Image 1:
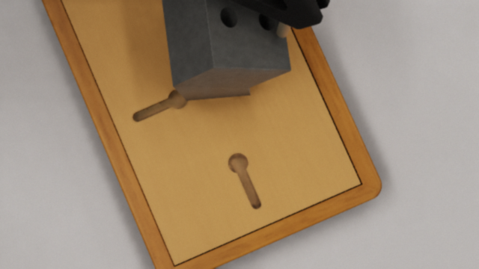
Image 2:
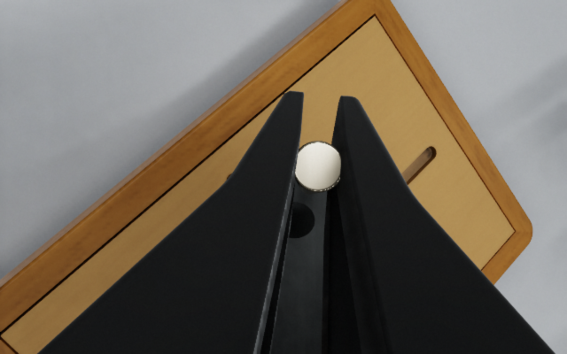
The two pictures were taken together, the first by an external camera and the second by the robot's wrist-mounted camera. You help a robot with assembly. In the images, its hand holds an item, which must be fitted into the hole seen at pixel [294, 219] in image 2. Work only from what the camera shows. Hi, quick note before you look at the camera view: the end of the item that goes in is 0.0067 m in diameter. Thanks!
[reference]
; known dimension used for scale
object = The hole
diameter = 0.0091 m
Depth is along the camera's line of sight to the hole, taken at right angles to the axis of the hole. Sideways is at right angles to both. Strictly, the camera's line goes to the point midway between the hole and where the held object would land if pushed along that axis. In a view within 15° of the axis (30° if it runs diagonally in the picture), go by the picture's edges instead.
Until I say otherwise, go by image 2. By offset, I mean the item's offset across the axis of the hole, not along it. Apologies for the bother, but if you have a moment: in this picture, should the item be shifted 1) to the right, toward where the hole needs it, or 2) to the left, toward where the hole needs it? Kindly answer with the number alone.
2

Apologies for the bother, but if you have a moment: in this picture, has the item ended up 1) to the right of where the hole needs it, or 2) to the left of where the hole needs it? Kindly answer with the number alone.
1

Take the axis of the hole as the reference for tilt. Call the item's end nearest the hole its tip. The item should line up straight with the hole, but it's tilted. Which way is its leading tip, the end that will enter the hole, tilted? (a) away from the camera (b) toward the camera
a

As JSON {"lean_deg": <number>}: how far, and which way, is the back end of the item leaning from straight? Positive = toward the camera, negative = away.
{"lean_deg": 29}

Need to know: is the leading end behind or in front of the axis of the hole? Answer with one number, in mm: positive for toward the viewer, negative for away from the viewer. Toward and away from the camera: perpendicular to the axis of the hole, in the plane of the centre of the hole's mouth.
-7.5
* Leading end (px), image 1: x=281, y=33
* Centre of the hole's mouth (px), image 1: x=266, y=20
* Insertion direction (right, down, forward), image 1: [-0.60, 0.21, 0.77]
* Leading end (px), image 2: x=309, y=183
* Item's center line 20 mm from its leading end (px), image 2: x=313, y=176
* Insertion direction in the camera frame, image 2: [0.00, 0.55, 0.83]
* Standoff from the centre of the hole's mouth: 3.6 mm
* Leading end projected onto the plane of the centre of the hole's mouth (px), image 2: x=309, y=191
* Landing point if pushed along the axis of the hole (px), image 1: x=276, y=35

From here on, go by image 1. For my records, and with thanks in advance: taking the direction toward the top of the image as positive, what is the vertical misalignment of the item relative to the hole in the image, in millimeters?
-7.9 mm

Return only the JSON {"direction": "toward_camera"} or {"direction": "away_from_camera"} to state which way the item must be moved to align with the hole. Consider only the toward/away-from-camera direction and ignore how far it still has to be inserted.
{"direction": "toward_camera"}
